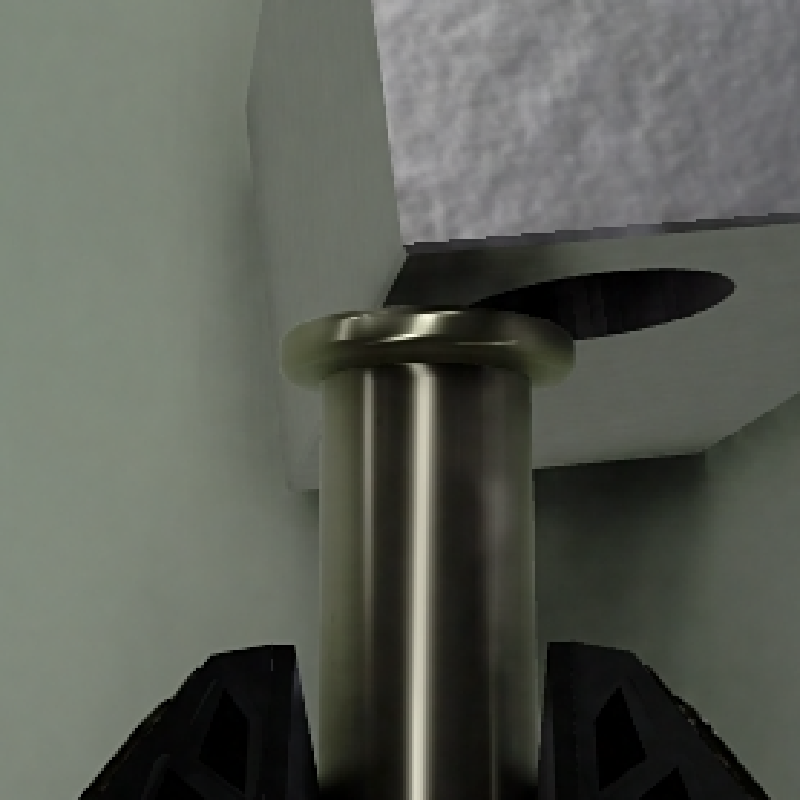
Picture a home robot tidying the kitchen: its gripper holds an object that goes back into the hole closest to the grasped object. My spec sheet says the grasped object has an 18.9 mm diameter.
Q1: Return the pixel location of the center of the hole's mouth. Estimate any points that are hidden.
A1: [588, 308]
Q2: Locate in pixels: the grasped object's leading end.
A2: [426, 337]
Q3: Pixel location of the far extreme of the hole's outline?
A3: [587, 338]
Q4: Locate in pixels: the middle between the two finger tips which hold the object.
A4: [425, 764]
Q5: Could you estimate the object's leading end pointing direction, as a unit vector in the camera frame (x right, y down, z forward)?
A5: [0.01, -0.97, 0.25]
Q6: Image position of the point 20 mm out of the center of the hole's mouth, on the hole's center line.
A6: [632, 603]
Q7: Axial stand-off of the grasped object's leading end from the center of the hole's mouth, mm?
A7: 2 mm
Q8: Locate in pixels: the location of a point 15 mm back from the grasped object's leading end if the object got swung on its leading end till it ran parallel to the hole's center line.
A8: [455, 571]
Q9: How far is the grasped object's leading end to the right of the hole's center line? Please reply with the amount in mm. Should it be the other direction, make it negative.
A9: -11
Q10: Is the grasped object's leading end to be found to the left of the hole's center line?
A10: yes
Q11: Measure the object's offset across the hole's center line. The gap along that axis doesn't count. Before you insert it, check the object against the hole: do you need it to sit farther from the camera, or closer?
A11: Farther
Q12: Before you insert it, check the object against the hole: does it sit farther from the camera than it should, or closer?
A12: Closer
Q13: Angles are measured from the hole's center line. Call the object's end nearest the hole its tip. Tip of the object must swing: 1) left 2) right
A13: 1
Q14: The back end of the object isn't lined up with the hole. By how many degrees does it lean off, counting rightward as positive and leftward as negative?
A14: -7°
